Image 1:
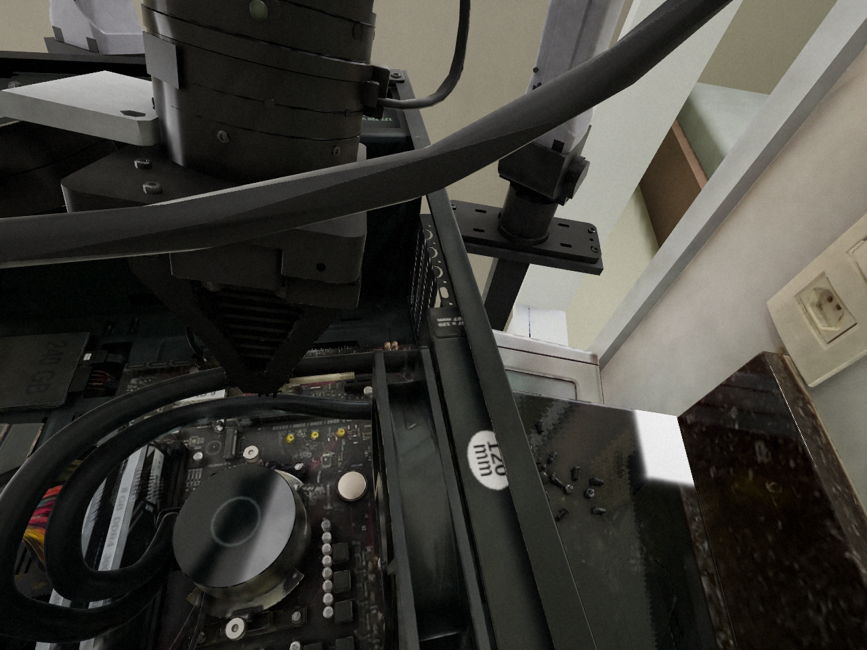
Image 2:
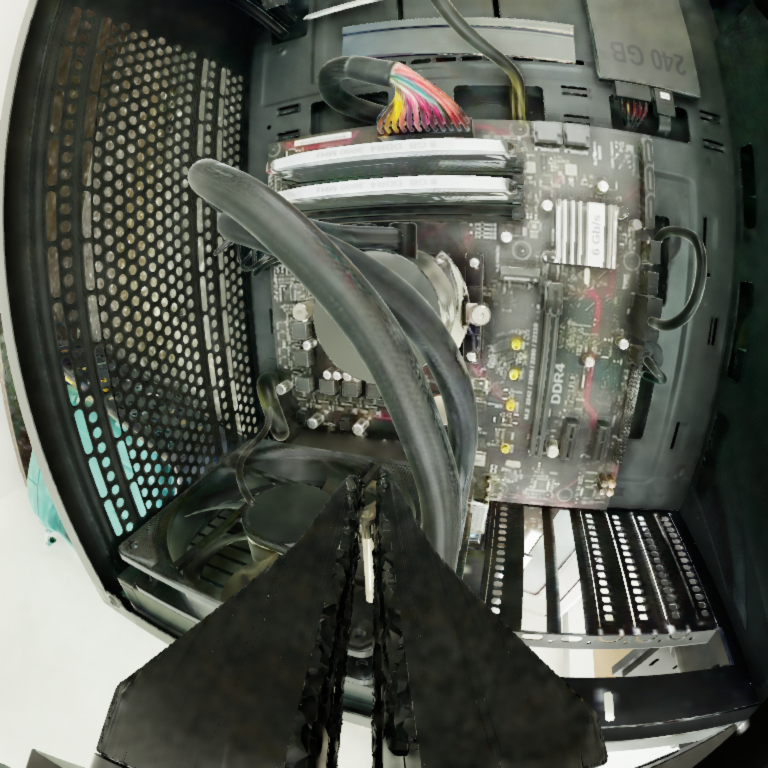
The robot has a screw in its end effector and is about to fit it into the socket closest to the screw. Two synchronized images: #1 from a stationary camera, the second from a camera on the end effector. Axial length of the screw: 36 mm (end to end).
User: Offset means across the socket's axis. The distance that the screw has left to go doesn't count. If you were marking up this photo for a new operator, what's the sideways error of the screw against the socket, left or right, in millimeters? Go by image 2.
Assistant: Right, 4.8 mm
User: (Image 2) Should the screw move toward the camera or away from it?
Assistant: toward
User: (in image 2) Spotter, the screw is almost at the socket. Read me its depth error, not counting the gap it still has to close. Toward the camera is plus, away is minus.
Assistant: -7.1 mm
